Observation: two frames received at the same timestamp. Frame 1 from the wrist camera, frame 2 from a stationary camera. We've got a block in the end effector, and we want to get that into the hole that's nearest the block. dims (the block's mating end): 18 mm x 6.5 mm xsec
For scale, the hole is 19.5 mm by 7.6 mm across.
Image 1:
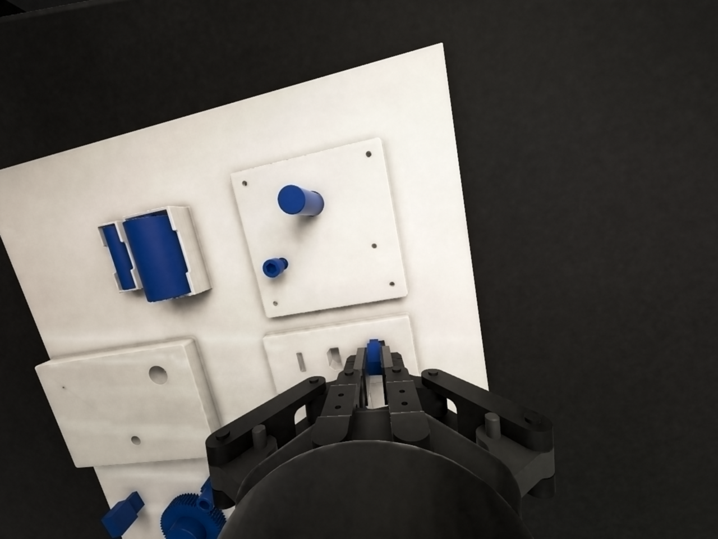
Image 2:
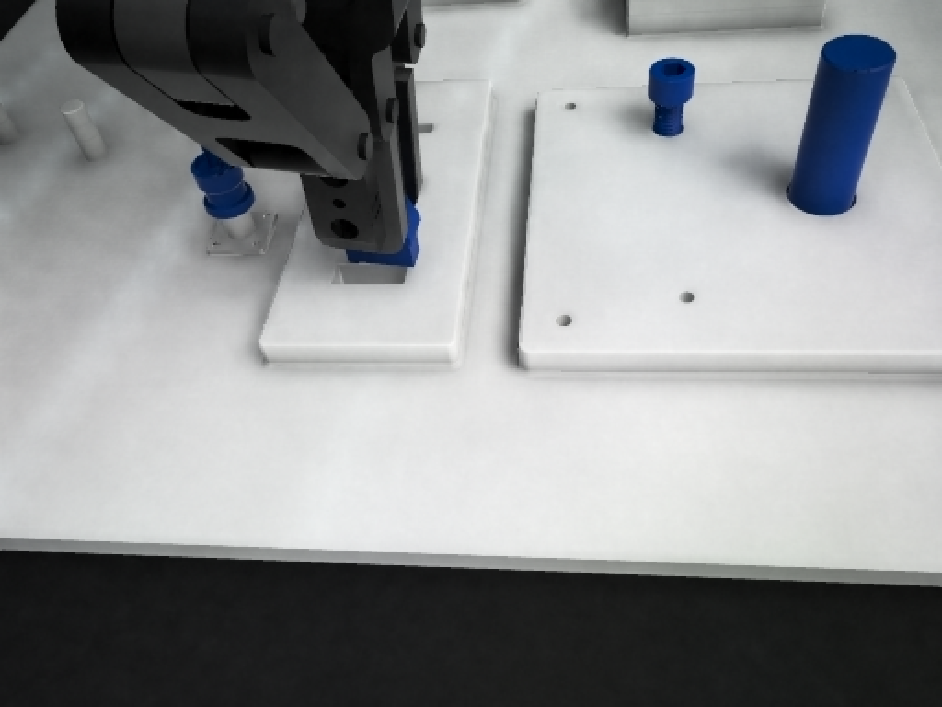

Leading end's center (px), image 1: (374, 350)
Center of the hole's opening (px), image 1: (381, 352)
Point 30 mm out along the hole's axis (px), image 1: (380, 375)
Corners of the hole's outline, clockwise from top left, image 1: (374, 341), (384, 340), (388, 364), (379, 365)
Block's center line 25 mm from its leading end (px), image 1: (374, 367)
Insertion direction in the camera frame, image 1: [0.11, -0.18, 0.98]
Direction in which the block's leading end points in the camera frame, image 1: [0.05, -0.16, 0.99]
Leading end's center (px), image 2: (384, 255)
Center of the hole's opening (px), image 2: (369, 273)
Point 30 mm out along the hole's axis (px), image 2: (344, 181)
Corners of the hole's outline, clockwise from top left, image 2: (336, 263), (407, 262), (403, 283), (330, 283)
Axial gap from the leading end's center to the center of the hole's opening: 2.0 mm
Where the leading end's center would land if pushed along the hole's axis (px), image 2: (385, 260)
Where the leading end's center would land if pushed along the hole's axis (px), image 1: (374, 349)

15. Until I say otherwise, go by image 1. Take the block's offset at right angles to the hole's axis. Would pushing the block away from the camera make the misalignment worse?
No

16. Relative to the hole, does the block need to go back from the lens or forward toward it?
Back from the lens, 2.2 mm.

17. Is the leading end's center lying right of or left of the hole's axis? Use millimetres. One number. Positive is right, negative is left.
-5.4

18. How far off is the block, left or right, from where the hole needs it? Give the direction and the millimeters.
5.4 mm left

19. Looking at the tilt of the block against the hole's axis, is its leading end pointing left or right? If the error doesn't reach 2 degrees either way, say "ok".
Left

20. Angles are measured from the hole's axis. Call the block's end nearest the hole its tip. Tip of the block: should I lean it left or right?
Right.

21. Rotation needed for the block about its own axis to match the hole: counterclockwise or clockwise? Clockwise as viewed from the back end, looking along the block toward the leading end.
Counterclockwise

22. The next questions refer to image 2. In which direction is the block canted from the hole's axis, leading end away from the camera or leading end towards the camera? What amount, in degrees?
Away, 4 degrees
